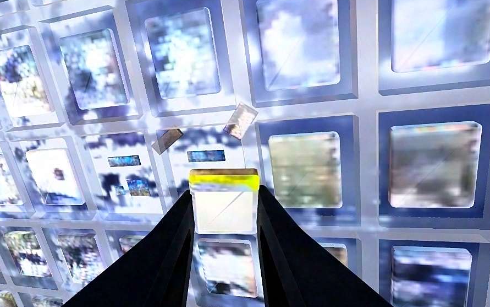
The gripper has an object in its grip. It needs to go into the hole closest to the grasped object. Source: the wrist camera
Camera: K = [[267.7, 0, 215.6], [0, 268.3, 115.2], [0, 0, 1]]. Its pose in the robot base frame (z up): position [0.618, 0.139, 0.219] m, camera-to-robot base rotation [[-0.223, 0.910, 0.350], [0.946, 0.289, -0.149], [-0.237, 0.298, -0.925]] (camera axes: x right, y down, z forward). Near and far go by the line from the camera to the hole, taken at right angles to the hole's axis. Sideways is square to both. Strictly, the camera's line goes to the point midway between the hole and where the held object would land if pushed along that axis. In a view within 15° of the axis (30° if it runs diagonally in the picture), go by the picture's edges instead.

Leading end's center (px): (225, 198)
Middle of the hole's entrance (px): (204, 177)
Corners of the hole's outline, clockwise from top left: (155, 130), (238, 123), (253, 224), (176, 222)
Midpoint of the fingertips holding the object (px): (225, 198)
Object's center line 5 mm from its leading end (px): (224, 207)
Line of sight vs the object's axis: 46 deg
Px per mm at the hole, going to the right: 2.3
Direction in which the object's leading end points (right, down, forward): [0.04, -0.49, 0.87]
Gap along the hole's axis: 5.8 mm
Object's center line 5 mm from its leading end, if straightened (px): (222, 205)
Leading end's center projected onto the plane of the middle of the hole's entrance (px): (227, 190)
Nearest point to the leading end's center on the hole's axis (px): (201, 184)

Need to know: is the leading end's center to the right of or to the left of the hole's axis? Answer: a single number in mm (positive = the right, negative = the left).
11.2

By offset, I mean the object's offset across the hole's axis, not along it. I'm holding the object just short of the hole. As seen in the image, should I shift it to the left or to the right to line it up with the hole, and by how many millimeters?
To the left, 11.2 mm

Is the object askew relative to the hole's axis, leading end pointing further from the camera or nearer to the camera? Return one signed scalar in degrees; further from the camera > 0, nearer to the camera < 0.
-7

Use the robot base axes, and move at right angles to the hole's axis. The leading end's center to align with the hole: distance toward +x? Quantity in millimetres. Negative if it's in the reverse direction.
-2.1

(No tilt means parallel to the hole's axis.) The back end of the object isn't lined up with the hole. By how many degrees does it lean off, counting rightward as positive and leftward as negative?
+14°

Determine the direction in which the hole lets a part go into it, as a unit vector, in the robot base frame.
[0.00, 0.00, -1.00]

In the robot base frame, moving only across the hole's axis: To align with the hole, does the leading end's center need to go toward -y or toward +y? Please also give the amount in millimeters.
11.0 mm -y

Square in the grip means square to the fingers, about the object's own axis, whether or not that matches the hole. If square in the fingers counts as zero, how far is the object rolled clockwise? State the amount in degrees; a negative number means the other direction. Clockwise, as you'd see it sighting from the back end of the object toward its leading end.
-1

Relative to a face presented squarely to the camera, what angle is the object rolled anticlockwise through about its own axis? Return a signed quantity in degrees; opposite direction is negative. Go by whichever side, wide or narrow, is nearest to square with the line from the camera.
3

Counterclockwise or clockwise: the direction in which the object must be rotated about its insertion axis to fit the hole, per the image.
counterclockwise

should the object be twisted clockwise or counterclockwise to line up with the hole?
counterclockwise
